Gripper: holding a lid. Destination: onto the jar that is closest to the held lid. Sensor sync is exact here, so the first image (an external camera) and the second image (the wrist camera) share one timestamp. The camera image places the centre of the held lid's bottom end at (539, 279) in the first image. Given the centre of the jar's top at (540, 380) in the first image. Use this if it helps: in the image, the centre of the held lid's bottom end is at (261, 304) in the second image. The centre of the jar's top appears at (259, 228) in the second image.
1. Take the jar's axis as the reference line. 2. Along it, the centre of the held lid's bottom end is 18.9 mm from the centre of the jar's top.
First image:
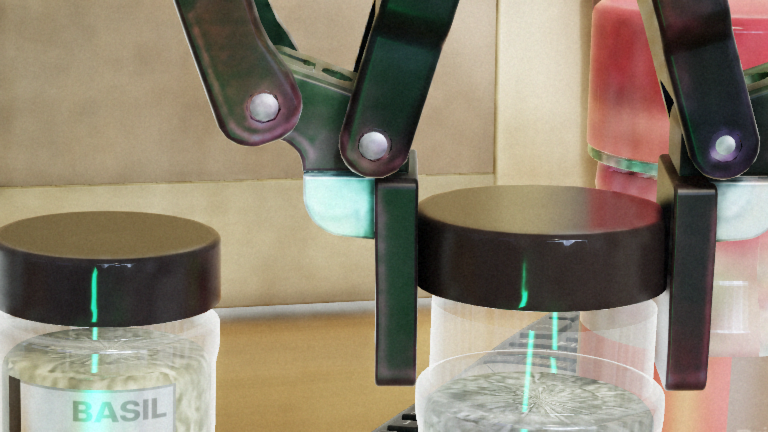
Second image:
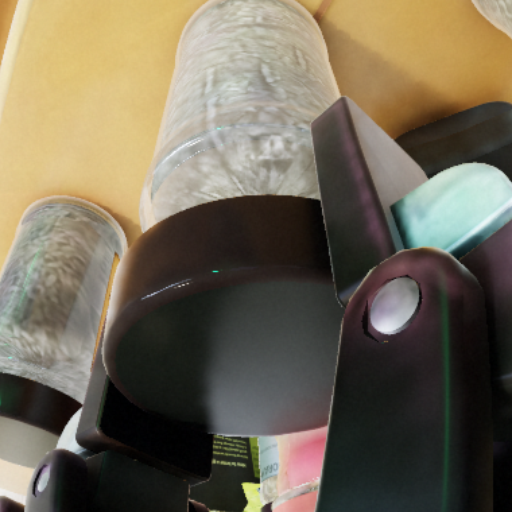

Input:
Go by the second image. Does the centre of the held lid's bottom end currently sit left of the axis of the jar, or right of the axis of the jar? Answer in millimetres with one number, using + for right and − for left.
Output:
-0.4
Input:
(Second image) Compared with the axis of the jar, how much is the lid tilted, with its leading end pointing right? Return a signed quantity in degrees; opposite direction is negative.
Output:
-0.9
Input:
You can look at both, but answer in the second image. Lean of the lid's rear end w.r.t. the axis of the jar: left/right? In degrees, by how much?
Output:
0.9° right
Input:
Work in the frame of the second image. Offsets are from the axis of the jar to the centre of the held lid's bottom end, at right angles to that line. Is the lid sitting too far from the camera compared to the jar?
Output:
No
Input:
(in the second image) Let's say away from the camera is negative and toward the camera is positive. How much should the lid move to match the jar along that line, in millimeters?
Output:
-2.1 mm
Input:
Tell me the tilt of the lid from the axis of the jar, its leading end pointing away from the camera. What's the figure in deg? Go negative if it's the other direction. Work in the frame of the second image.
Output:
0.7
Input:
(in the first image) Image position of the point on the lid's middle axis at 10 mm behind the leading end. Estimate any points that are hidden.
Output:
(541, 224)
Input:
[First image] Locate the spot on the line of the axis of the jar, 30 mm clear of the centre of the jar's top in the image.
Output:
(548, 216)
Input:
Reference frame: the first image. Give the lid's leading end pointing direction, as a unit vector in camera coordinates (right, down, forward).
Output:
[-0.01, 0.98, 0.21]
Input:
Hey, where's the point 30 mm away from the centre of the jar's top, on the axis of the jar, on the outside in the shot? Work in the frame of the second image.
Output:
(268, 372)
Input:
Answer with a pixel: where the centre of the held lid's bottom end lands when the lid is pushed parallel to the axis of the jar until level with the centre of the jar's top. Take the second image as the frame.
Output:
(256, 220)
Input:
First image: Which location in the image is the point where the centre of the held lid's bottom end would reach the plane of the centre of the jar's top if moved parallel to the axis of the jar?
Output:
(534, 383)
